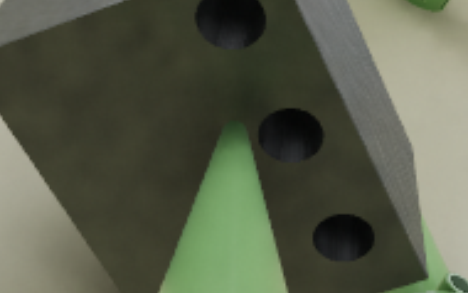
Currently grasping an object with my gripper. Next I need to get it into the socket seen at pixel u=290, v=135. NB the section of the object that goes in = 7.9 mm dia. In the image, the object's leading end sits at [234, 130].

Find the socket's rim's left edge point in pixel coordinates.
[257, 132]

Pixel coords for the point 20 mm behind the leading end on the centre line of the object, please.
[230, 188]

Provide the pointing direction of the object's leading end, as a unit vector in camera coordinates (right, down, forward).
[-0.10, -0.22, 0.97]

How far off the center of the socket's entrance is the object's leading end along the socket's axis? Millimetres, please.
2.3 mm

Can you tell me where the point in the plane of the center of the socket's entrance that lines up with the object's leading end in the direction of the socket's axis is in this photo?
[236, 121]

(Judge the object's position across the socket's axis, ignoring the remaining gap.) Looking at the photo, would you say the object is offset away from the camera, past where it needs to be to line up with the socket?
No

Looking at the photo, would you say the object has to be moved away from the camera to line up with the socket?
Yes

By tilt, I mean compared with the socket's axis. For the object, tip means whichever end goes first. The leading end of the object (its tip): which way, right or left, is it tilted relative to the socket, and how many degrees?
Left, 3.0°

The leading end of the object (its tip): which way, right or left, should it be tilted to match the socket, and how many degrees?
Right, 3.0°

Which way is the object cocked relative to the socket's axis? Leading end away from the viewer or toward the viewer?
away

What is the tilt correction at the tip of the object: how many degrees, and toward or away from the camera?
13.7° toward the camera
